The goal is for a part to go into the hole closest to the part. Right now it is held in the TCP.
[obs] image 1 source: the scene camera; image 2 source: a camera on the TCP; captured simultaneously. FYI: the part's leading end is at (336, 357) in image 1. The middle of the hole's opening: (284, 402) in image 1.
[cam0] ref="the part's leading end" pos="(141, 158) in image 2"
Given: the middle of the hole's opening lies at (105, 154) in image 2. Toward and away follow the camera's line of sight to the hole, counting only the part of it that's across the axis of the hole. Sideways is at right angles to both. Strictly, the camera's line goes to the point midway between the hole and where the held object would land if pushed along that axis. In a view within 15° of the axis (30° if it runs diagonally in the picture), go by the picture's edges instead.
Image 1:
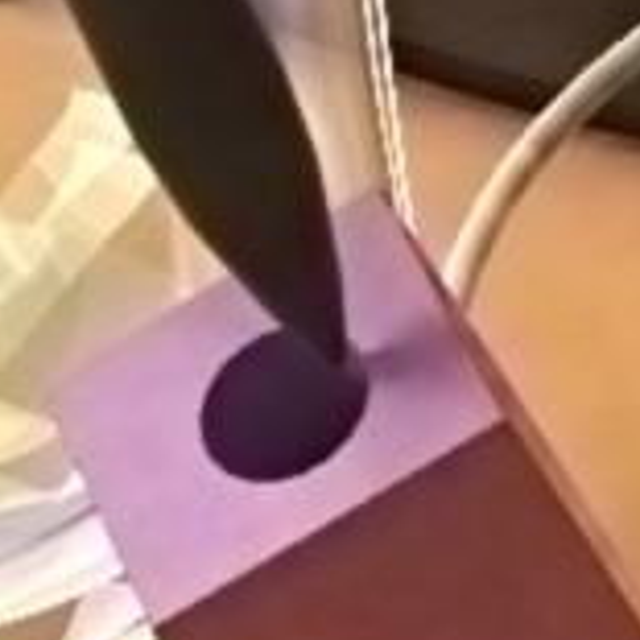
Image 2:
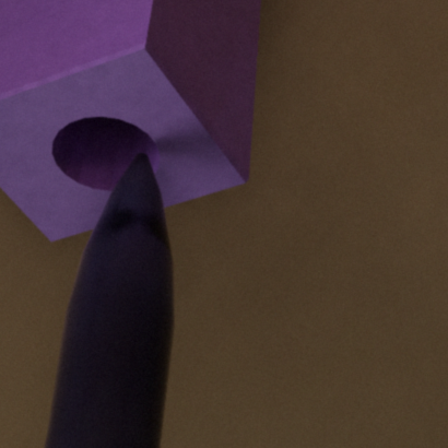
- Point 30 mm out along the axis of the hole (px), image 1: (78, 122)
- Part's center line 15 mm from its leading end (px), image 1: (253, 191)
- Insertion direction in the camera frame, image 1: [0.38, 0.43, 0.82]
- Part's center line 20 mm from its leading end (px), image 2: (123, 299)
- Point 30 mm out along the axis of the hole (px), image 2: (59, 406)
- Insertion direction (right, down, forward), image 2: [0.06, -0.67, 0.74]
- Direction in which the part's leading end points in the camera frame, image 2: [0.03, -0.56, 0.83]
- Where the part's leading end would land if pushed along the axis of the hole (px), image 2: (143, 146)
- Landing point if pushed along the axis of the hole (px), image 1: (347, 372)

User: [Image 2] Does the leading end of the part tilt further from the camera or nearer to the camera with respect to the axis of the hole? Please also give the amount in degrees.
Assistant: 8° further

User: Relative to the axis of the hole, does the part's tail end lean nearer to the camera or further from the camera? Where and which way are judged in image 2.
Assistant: Nearer

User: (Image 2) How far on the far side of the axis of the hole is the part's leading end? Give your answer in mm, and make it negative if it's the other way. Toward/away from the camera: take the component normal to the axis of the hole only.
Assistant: -2.2

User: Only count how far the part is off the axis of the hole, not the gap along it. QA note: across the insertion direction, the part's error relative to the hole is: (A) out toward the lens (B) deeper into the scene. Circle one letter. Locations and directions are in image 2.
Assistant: A

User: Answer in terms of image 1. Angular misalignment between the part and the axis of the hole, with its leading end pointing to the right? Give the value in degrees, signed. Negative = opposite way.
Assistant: -6
